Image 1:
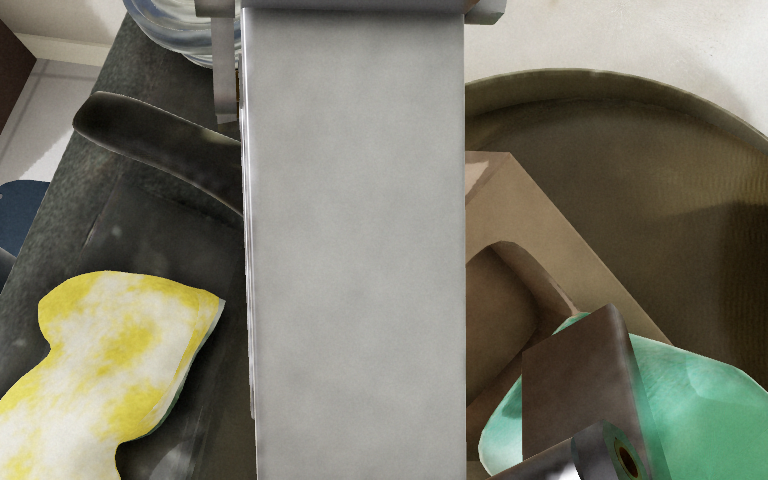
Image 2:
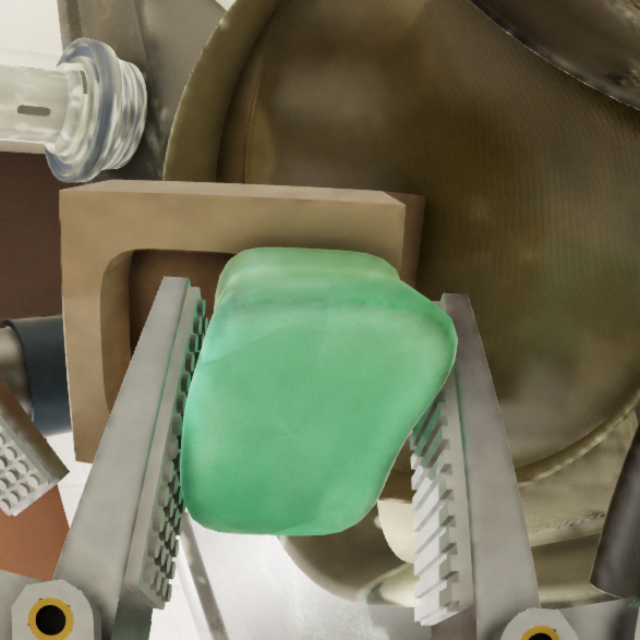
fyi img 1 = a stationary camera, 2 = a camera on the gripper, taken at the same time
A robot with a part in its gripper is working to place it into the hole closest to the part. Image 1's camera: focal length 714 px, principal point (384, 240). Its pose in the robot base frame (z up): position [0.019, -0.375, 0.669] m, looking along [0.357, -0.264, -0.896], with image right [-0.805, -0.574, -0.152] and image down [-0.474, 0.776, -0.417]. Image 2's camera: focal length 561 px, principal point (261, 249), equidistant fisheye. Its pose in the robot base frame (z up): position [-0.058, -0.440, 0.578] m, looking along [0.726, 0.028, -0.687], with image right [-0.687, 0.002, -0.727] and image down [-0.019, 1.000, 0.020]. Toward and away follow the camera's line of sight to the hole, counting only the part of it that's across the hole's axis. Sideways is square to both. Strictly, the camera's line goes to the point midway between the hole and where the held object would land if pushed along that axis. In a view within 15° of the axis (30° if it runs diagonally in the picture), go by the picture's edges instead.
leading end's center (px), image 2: (305, 354)
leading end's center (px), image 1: (573, 420)
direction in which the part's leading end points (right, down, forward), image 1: [-0.40, -0.06, 0.92]
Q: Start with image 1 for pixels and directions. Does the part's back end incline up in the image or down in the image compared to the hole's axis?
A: up
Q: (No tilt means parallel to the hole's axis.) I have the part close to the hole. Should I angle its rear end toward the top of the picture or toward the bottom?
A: Bottom
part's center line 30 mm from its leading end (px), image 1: (667, 463)
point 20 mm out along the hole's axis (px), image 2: (165, 387)
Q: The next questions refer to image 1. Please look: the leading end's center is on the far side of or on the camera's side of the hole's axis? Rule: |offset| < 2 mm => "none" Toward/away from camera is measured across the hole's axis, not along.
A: far side
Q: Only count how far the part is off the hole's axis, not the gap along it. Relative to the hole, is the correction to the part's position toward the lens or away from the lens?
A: Toward the lens
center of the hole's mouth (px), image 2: (185, 351)
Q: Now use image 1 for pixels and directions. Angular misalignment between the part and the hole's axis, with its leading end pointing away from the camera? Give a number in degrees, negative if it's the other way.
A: -1
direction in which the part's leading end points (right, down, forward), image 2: [0.07, -0.09, 0.99]
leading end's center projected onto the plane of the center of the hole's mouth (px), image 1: (564, 415)
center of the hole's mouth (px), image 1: (490, 355)
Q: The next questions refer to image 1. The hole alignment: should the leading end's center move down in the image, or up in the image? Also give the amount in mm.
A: up, 3 mm
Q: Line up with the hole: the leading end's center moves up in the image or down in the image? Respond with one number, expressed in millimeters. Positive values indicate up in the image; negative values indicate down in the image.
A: 3
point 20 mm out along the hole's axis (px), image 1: (535, 382)
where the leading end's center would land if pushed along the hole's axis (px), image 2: (305, 348)
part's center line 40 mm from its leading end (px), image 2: (307, 426)
